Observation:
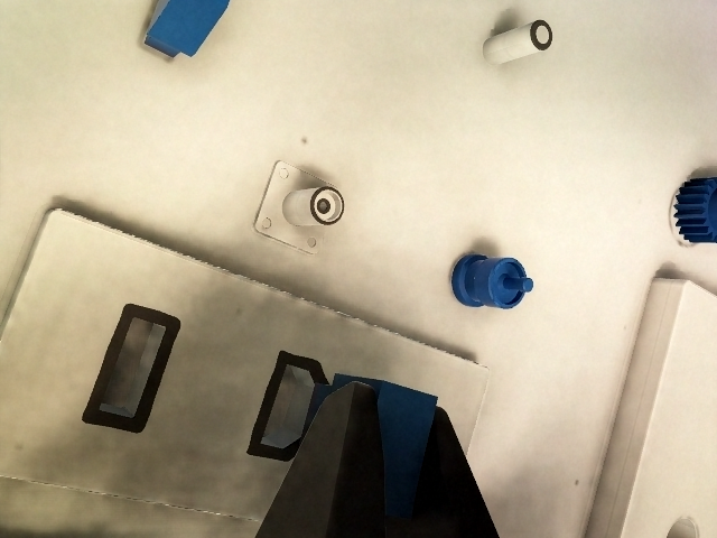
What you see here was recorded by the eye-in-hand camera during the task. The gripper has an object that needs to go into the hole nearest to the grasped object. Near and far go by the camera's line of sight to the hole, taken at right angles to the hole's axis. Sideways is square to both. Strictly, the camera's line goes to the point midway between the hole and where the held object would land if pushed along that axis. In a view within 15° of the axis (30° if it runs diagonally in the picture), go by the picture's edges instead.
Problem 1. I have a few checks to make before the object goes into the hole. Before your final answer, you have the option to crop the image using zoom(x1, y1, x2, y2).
zoom(140, 248, 430, 538)
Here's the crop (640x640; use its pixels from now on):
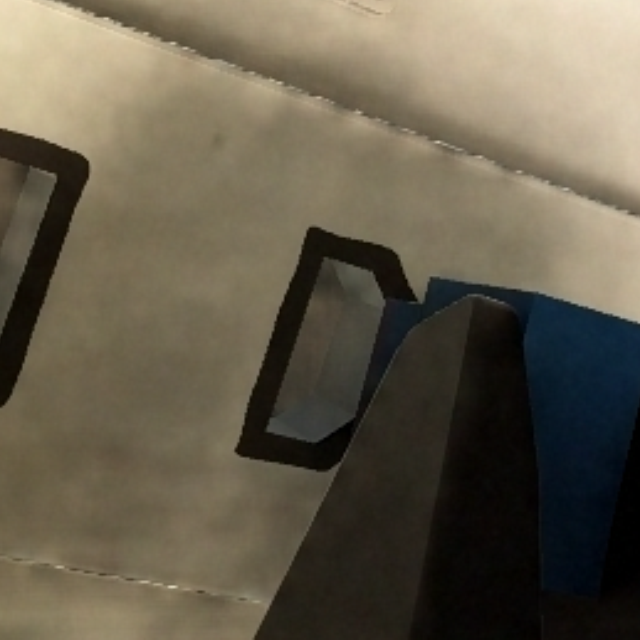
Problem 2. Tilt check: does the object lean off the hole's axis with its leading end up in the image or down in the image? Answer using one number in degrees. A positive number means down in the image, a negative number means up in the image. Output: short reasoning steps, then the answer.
Leading end at [400, 396]
20 mm back along its center line: [518, 431]
If it were straight, that would be at [517, 456]
The difference has a component of 22.1 px up in the image
At about 12.93 px/mm, that's 22.1 / 12.93 = 1.7 mm
Its tail end leans asin(1.7 / 20) = 5° that way, so its leading end points down in the image
=> 5
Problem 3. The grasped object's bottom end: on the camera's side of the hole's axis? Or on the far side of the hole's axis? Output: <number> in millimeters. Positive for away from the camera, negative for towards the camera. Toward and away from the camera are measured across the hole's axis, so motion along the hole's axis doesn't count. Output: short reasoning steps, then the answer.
Leading end at [400, 396], hole at [336, 355]
Gap along the axis ≈ 20.0 mm
Pushed straight in, it lands at [308, 349]
Its miss has a component of 26.8 px towards the camera
Scale that way ≈ 8.62 px/mm
Offset = 26.8 / 8.62 = 3.1 mm
=> -3.1
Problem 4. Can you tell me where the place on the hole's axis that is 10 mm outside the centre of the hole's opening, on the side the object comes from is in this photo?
[380, 377]
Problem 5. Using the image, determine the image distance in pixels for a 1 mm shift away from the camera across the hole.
8.5
